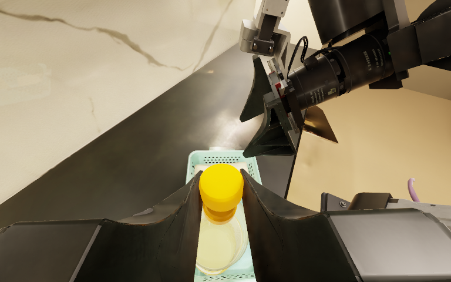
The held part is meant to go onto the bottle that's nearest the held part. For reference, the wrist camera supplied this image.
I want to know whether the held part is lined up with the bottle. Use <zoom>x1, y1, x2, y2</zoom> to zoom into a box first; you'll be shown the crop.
<zoom>180, 150, 280, 250</zoom>
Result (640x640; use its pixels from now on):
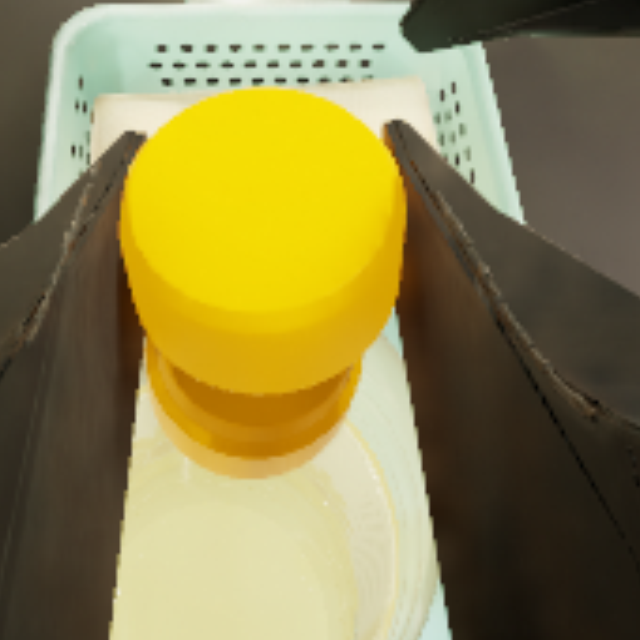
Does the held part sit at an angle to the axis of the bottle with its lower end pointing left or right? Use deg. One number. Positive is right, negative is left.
7
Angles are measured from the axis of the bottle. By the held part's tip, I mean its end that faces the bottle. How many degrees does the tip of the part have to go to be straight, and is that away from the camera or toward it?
6°, away from the camera
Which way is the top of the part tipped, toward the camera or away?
away
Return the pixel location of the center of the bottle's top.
(257, 322)
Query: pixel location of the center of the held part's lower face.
(266, 264)
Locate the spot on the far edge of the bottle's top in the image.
(271, 231)
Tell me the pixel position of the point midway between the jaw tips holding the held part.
(261, 115)
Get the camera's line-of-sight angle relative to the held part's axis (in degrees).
31
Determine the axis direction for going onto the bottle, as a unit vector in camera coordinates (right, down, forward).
[-0.08, 0.66, 0.74]
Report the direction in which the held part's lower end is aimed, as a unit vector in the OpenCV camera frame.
[0.02, 0.75, 0.66]
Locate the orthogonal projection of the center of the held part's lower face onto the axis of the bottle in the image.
(267, 263)
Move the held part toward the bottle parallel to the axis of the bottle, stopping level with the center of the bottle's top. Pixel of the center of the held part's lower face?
(257, 324)
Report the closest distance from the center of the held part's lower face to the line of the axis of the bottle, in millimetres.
0.2
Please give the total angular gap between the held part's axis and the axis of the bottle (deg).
9
